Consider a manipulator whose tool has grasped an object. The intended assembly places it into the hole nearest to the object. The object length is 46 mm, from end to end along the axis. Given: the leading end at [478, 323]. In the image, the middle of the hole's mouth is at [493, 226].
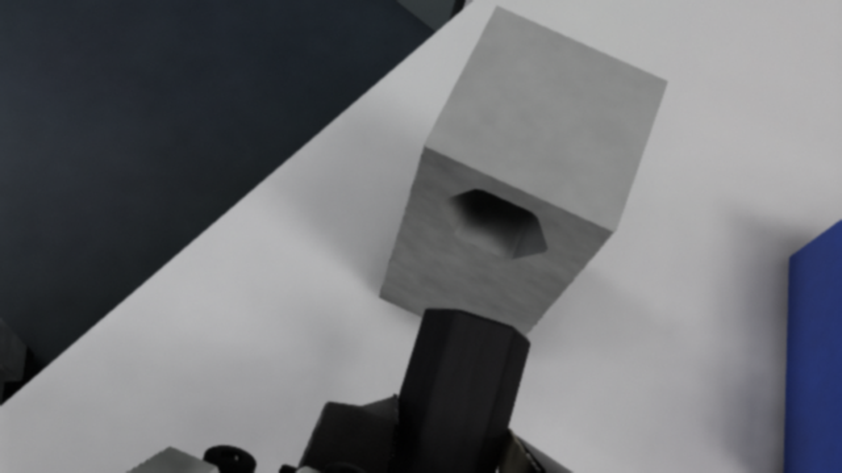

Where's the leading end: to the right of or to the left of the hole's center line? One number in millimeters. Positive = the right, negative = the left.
+5
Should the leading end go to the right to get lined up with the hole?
no
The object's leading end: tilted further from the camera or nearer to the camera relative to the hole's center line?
nearer
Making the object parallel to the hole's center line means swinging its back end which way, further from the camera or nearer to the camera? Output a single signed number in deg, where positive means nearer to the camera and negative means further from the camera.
+15
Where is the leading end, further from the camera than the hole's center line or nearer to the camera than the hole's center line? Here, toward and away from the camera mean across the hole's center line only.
further
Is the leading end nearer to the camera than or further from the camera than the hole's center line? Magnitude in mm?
6 mm further
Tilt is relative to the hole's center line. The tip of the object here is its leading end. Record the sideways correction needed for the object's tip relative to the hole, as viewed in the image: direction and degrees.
Right, 7°
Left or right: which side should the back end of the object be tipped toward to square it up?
Left
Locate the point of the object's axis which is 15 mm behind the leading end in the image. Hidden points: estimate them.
[457, 396]
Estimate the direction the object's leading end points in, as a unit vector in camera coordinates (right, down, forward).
[0.29, -0.93, 0.24]
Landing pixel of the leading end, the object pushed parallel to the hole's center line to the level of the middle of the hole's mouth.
[509, 248]
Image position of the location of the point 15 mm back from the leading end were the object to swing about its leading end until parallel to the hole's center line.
[450, 389]
